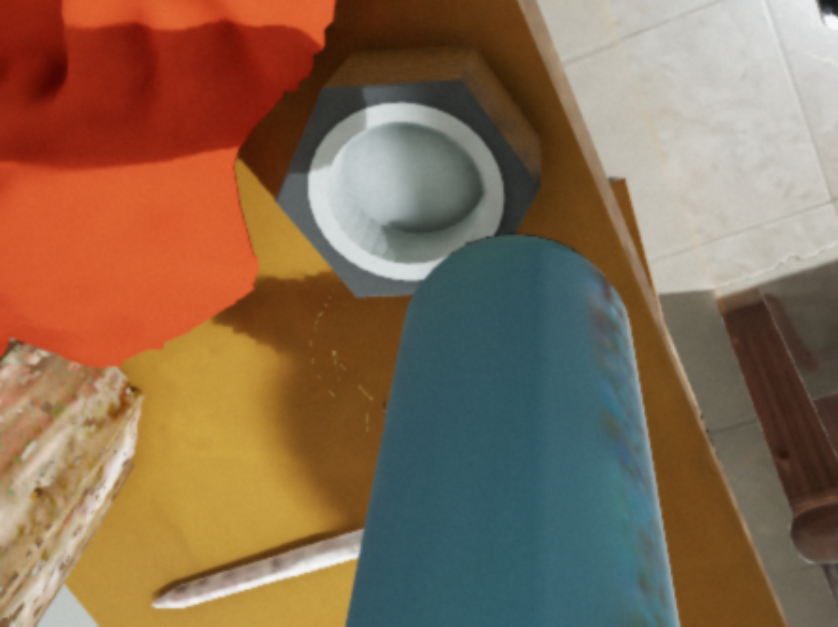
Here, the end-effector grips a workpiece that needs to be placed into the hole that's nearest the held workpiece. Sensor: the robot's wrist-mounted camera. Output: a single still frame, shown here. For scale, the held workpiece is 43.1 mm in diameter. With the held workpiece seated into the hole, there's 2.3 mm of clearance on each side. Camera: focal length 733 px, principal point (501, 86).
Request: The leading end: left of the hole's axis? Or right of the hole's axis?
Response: right
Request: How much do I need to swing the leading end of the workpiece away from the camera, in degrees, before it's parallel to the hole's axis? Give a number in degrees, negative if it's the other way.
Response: +6
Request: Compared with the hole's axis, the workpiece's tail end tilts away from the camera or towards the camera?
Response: away
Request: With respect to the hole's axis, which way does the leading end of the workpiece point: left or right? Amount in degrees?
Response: left, 2°
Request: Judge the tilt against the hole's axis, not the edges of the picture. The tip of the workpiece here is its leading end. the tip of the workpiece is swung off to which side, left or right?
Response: left
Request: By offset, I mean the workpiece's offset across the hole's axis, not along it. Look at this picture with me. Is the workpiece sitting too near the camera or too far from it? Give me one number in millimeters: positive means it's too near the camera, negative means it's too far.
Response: +20 mm
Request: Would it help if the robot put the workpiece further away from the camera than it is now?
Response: Yes
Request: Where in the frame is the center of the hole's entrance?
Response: (405, 195)
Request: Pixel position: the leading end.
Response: (516, 311)
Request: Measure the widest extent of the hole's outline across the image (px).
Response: 158 px
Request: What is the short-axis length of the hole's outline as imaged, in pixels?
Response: 140 px
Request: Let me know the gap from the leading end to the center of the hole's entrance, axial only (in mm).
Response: 74 mm
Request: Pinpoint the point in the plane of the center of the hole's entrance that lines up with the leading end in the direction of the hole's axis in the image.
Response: (522, 158)
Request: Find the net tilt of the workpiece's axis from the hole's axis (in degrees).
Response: 6°
